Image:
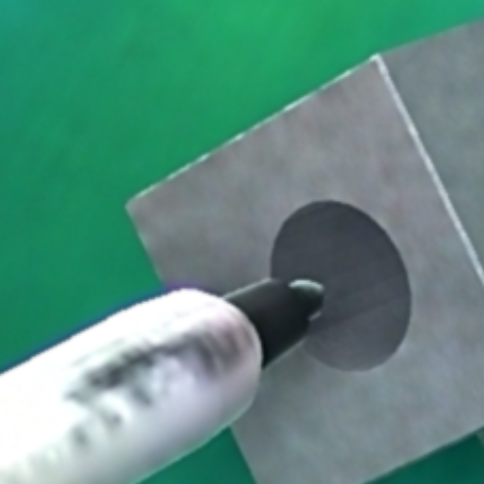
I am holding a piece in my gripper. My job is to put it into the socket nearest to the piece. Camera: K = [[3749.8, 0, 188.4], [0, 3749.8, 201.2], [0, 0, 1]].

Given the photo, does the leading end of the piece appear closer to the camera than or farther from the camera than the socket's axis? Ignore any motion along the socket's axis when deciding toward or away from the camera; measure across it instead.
Closer

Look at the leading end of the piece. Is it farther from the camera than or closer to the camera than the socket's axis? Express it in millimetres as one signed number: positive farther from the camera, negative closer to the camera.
-2.6

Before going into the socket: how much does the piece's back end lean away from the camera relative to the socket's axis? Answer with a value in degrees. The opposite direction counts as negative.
5

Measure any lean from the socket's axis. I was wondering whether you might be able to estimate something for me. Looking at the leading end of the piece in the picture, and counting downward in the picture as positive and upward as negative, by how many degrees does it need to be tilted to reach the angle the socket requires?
+5°

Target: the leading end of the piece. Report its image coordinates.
(318, 292)

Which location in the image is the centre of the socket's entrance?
(339, 286)

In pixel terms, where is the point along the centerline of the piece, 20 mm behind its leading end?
(199, 357)

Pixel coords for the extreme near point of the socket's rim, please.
(403, 260)

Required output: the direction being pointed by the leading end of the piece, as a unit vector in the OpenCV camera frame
[0.66, -0.33, 0.68]

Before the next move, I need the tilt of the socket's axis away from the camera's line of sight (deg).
41

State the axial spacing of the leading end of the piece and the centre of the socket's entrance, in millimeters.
6.6

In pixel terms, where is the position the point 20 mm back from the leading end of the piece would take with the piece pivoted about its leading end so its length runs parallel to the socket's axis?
(203, 339)

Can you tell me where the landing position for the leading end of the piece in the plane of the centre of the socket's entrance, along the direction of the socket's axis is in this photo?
(355, 277)
